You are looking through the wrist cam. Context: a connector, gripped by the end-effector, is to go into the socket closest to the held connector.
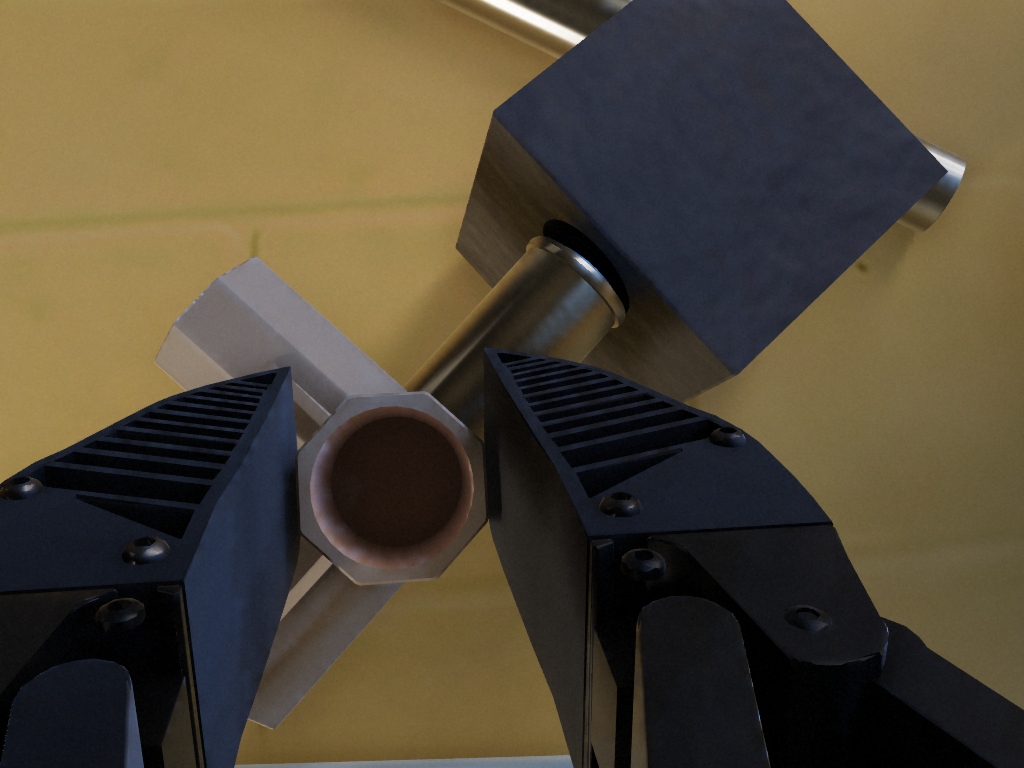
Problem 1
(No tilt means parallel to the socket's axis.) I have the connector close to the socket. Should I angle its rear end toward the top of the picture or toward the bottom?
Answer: Top

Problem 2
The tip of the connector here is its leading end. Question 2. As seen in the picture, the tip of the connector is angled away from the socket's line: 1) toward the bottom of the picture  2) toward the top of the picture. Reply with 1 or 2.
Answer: 2

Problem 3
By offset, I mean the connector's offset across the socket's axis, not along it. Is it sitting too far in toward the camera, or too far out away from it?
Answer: Too far in toward the camera

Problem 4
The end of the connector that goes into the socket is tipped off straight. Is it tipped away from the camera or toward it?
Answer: toward
